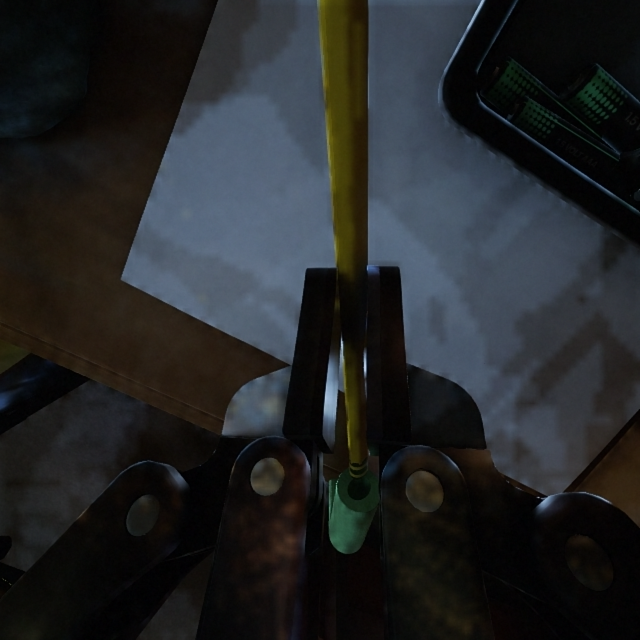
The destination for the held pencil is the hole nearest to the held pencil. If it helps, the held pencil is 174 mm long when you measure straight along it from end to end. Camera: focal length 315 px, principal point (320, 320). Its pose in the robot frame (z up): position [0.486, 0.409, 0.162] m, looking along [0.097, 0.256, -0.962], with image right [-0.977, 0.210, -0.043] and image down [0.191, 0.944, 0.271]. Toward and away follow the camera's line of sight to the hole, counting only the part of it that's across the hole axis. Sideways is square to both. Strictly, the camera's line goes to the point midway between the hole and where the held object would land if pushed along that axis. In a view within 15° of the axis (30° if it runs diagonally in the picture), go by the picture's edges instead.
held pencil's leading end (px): (359, 472)
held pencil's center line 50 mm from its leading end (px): (357, 400)
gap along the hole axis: 2 mm
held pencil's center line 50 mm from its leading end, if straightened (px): (378, 401)
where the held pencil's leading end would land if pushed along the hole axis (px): (359, 474)

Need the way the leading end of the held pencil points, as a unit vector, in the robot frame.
[0.12, 0.91, -0.39]

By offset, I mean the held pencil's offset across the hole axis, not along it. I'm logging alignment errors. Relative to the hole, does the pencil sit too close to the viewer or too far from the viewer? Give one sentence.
It sits too far from the viewer.

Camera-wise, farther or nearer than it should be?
Farther
